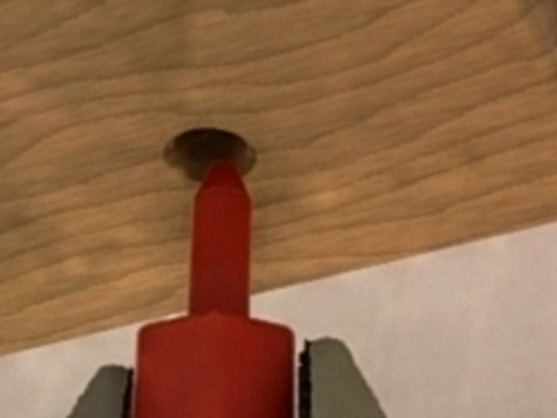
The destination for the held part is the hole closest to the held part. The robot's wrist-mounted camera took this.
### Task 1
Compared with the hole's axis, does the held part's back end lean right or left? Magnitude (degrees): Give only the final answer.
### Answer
right, 1°
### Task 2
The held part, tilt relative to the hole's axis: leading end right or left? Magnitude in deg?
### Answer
left, 1°
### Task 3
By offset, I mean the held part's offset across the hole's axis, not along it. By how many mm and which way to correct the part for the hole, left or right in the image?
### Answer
2 mm left
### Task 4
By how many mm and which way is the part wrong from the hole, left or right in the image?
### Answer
2 mm right
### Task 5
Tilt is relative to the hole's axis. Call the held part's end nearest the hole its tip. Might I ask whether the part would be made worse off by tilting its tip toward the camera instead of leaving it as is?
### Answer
Yes
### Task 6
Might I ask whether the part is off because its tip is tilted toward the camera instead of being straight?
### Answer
Yes
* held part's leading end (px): (223, 165)
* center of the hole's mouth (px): (210, 156)
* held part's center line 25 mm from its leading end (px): (216, 364)
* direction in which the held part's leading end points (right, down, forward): [-0.01, -0.90, 0.44]
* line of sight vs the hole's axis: 53°
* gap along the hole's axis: 0.1 cm
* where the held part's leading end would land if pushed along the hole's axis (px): (224, 157)
